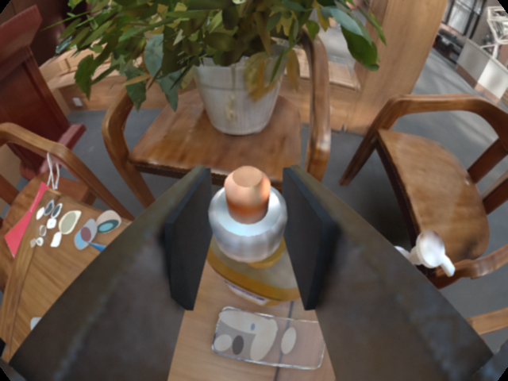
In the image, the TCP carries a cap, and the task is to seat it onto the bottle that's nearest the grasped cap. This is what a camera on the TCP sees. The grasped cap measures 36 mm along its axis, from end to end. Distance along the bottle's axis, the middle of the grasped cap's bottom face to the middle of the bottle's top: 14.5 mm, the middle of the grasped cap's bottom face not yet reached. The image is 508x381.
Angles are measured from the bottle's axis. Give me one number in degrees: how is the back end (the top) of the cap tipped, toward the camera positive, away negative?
-6.6°

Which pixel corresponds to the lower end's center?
(248, 230)

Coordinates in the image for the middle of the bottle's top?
(262, 239)

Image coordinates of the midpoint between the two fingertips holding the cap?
(247, 197)

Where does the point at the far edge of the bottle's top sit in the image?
(263, 217)

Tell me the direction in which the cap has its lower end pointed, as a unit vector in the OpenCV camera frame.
[-0.01, 0.63, 0.78]

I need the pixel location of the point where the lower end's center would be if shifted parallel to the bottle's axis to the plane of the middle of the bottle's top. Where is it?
(248, 240)

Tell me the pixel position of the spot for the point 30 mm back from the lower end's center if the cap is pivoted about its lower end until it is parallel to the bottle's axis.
(247, 196)
